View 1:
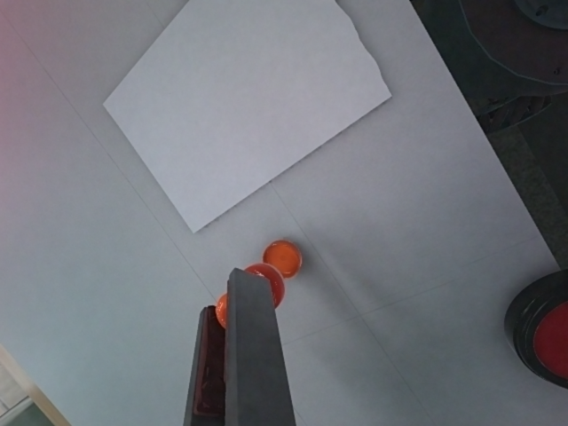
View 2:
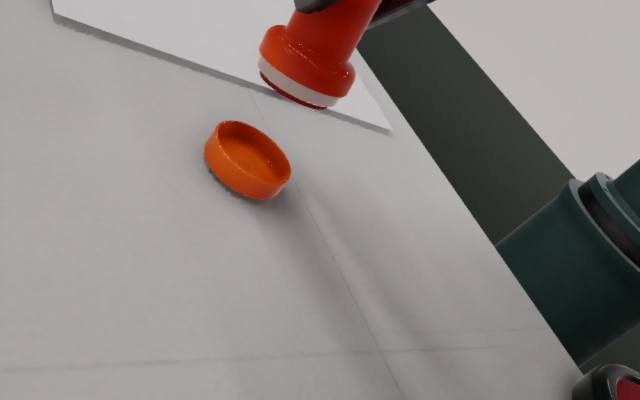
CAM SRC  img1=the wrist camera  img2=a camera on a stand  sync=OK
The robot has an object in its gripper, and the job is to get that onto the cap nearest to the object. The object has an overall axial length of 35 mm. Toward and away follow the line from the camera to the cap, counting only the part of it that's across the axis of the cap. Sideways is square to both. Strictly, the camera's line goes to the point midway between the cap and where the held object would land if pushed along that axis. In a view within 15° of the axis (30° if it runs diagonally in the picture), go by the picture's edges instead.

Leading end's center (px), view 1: (267, 281)
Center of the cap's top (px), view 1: (280, 261)
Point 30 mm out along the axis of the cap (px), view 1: (266, 288)
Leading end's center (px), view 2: (294, 88)
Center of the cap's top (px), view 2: (254, 151)
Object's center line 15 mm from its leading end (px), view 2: (320, 37)
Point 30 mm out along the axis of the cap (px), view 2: (316, 70)
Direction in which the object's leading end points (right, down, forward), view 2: [-0.47, 0.78, 0.41]
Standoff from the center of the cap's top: 23 mm
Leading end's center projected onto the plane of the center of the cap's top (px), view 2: (248, 148)
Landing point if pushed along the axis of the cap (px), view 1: (277, 262)
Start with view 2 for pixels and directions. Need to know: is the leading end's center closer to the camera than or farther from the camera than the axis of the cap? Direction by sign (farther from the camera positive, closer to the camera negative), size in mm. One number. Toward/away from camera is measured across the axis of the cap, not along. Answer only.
-1
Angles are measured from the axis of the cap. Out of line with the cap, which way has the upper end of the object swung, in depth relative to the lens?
Away from the lens
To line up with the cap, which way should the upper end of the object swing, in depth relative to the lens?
Toward the lens
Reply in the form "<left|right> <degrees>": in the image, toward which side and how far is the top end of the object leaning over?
left 9
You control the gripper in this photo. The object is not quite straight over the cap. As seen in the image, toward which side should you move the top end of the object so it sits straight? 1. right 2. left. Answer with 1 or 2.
1
